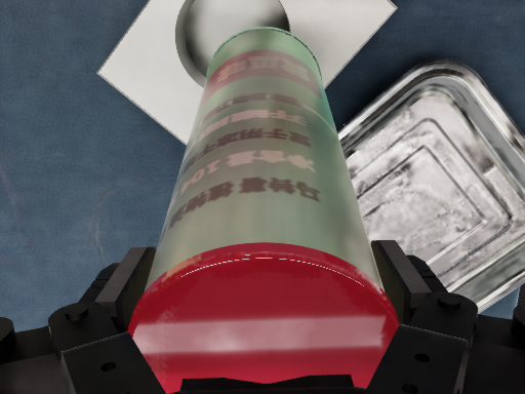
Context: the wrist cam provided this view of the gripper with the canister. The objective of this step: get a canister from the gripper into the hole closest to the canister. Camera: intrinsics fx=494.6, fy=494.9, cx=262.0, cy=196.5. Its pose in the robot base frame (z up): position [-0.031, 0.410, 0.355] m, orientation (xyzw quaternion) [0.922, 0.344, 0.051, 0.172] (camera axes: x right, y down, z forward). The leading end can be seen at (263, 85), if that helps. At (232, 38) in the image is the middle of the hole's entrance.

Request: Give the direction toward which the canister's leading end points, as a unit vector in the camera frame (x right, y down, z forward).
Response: [0.00, -0.53, 0.85]

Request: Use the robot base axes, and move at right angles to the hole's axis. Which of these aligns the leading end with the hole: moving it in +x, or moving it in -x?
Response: -x

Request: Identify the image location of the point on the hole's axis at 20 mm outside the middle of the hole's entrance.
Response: (230, 40)

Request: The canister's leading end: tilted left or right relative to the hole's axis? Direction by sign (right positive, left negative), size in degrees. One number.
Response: -1.3

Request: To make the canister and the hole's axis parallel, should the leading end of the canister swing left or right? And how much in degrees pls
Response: 1.3° right

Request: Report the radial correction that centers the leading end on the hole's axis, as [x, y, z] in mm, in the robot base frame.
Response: [-30.9, 7.4, 0.0]

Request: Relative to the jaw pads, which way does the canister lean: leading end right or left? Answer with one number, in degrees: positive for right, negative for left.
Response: 1.0

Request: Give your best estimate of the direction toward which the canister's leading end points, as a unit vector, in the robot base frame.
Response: [-0.15, 0.14, -0.98]

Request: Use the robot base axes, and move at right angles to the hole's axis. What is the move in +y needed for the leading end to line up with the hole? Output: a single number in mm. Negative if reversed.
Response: 7.4

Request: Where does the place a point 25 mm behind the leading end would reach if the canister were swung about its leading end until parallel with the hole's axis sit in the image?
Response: (262, 92)

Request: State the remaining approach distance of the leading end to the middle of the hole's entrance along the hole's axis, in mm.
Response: Hard to tell from nearly end-on: about 0 to 28 mm. A look from the side would help.

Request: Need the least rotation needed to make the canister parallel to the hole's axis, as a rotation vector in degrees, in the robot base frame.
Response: [-8, -9, 0]

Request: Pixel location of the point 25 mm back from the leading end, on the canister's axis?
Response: (263, 101)

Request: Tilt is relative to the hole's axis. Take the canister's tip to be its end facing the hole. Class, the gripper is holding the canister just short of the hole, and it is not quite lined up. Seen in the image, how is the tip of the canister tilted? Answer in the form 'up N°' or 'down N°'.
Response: up 11.7°

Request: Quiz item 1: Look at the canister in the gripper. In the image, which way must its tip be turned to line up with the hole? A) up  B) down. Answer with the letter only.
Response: B

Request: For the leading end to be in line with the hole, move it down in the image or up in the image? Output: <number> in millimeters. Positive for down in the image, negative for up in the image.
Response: -25.8

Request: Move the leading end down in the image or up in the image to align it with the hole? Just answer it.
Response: Up

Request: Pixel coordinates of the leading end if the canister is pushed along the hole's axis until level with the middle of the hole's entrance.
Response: (264, 83)

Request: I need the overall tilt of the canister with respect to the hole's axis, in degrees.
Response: 11.8
